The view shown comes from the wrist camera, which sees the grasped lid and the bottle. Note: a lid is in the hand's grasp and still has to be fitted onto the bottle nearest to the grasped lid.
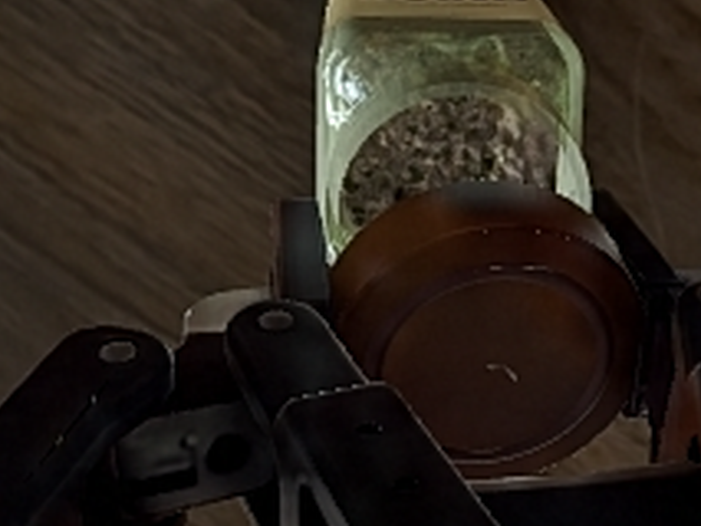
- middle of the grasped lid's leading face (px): (474, 317)
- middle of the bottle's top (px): (459, 211)
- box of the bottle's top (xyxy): [326, 83, 591, 328]
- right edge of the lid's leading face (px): (627, 279)
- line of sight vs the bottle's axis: 23.4 degrees
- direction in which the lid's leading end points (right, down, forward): [-0.05, -0.44, 0.90]
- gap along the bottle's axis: 7.3 mm
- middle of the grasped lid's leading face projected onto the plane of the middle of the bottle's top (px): (470, 294)
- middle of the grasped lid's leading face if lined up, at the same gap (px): (463, 232)
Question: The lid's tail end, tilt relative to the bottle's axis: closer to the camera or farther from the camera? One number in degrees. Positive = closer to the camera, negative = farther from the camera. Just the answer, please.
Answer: -8.2
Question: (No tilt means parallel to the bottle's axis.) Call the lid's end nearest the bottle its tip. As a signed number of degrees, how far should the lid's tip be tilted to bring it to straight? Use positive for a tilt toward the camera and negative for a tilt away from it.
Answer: -8.2°
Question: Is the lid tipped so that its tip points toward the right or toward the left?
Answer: Its tip points toward the left.
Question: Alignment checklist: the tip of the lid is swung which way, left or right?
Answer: left
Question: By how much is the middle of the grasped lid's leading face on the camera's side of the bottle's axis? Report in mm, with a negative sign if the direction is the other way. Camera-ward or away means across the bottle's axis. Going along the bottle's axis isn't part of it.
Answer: -13.5
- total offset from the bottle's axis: 13.5 mm
